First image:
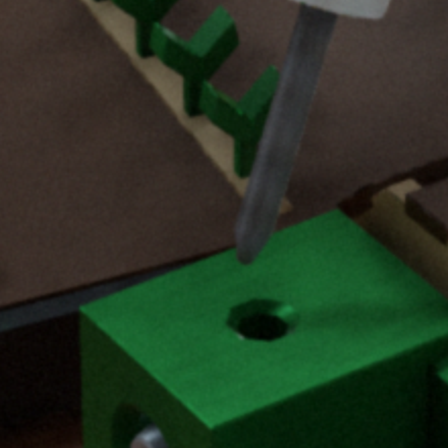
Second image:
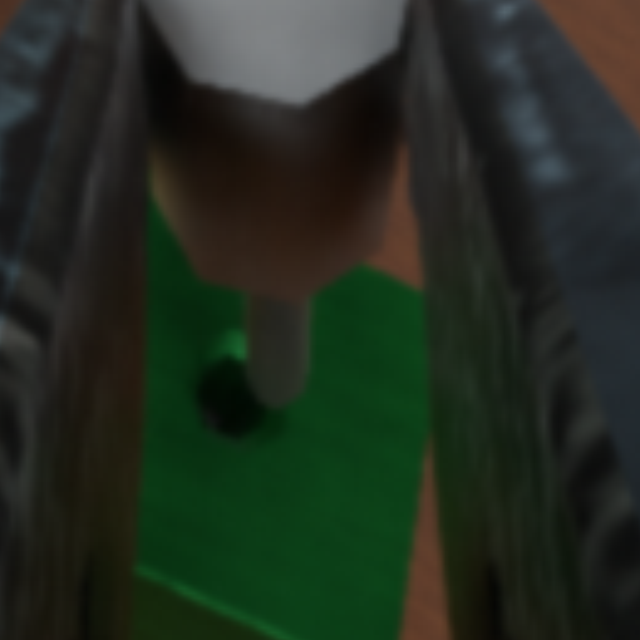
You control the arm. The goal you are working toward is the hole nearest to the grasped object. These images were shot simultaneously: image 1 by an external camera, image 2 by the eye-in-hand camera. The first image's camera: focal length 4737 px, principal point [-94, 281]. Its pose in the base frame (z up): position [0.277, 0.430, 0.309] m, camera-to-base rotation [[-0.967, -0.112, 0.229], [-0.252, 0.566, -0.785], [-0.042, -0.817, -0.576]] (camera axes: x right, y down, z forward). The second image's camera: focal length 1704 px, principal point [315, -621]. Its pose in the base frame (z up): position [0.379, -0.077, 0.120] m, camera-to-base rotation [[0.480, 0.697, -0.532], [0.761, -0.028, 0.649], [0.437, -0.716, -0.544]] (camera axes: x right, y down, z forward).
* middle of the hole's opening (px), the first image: [262, 320]
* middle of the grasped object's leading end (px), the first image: [243, 263]
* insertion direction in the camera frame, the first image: [0.04, 0.82, 0.58]
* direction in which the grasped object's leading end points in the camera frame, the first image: [-0.26, 0.93, 0.28]
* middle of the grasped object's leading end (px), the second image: [277, 396]
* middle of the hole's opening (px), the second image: [239, 389]
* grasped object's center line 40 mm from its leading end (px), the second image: [277, 108]
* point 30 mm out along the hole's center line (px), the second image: [427, 210]
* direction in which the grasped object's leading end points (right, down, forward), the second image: [-0.01, 0.78, 0.62]
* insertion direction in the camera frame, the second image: [-0.44, 0.72, 0.54]
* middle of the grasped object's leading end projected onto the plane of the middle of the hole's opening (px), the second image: [239, 431]
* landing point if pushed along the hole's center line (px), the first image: [243, 310]
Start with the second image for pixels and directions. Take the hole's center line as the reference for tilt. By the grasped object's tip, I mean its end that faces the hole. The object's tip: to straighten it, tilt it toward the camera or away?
Toward, by 19°.
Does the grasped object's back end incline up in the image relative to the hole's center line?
yes
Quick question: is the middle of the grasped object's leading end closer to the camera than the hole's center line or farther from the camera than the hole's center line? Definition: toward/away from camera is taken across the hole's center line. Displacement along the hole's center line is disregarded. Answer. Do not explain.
closer
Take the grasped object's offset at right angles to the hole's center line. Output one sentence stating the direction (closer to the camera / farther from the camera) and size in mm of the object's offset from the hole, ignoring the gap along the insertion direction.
The object is 1.9 mm closer to the camera.
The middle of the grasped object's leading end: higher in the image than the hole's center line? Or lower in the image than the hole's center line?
lower
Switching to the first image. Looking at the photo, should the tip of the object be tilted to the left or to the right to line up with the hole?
To the right.
